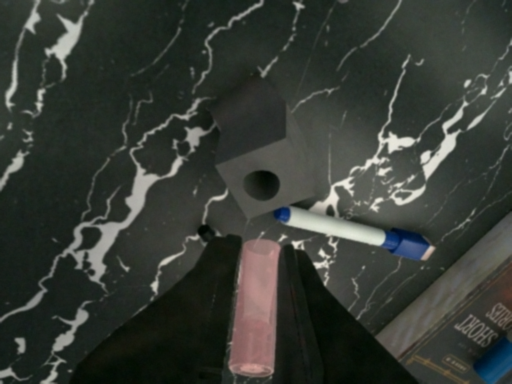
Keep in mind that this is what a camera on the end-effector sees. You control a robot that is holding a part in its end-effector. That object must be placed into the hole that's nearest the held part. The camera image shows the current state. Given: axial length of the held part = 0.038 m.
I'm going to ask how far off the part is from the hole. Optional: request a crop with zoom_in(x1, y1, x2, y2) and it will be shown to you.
zoom_in(120, 110, 380, 370)
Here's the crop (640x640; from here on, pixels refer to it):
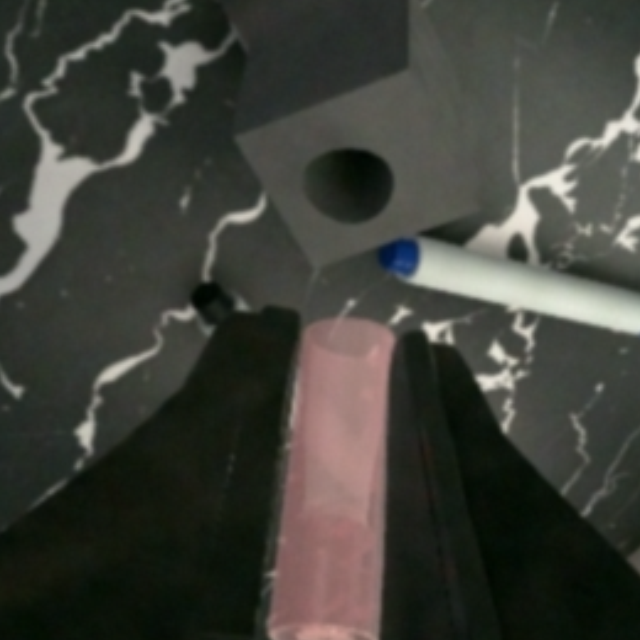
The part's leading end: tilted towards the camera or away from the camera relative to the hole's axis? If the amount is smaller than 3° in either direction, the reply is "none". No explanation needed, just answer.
Towards
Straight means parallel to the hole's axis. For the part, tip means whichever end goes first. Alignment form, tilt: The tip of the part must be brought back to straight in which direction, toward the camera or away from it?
The tip must be brought back 22° away from the camera.
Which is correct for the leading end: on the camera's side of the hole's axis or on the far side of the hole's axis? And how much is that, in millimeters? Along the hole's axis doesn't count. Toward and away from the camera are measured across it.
Far side, 0.2 mm
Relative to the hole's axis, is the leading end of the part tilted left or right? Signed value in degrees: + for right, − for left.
1
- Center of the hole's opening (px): [348, 185]
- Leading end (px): [350, 338]
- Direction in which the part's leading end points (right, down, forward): [0.08, -0.84, 0.54]
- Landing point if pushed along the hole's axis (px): [359, 187]
